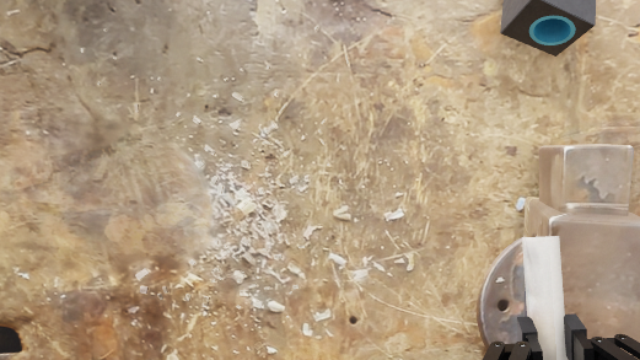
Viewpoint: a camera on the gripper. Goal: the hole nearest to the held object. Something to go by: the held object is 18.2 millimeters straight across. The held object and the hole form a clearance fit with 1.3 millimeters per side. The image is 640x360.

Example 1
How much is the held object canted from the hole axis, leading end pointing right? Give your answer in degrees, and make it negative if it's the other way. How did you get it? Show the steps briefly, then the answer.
Leading end at x=540, y=235
50 mm back along its center line: x=547, y=337
If it were straight, that would be at x=534, y=341
The difference has a component of 13.0 px right
At about 2.13 px/mm, that's 13.0 / 2.13 = 6.1 mm
Its back end leans asin(6.1 / 50) = 7° that way, so its leading end points left
Answer: -7

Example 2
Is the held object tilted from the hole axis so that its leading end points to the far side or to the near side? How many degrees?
12 degrees to the near side
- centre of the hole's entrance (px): x=552, y=31
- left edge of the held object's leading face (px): x=522, y=236
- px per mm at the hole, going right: 1.8
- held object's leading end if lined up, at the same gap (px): x=540, y=235
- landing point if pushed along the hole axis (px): x=552, y=31
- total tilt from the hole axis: 14 degrees
